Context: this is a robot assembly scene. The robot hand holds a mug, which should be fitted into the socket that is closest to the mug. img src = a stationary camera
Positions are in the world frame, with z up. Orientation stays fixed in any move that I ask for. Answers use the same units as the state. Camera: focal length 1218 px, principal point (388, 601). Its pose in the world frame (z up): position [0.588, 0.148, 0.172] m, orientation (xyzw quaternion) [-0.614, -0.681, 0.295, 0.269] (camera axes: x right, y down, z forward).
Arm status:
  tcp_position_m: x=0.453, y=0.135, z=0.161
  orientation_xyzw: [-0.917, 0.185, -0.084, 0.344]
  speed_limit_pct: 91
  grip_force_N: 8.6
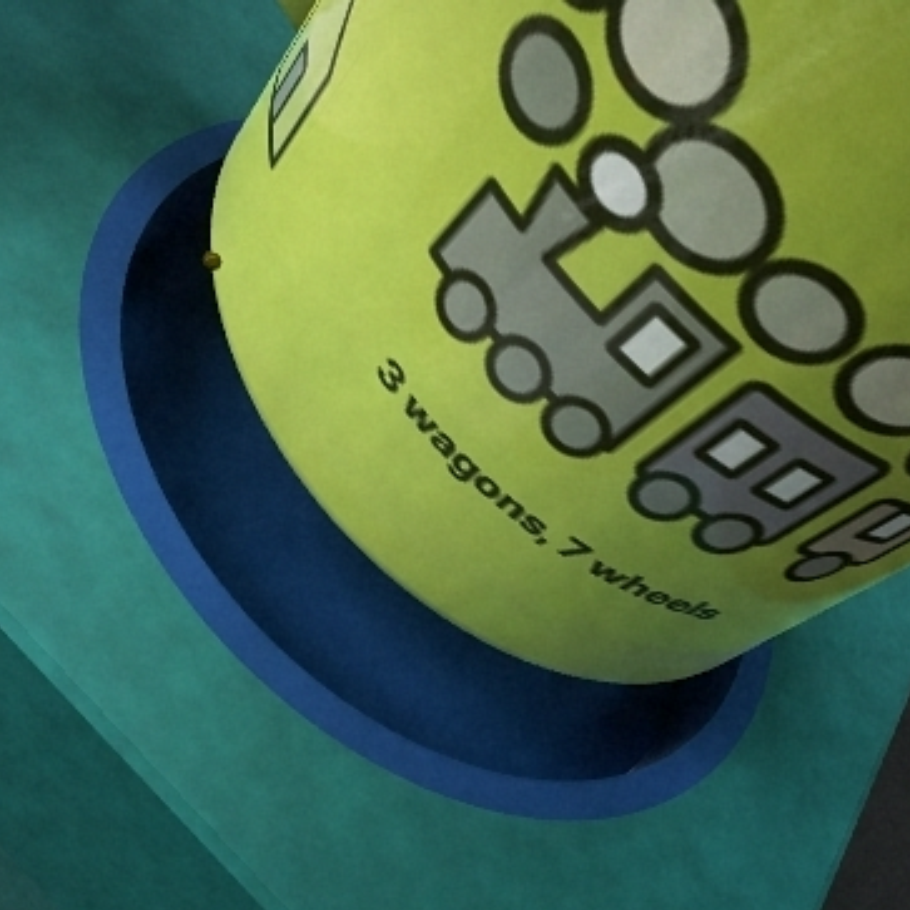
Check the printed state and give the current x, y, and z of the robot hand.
x=0.453, y=0.135, z=0.161
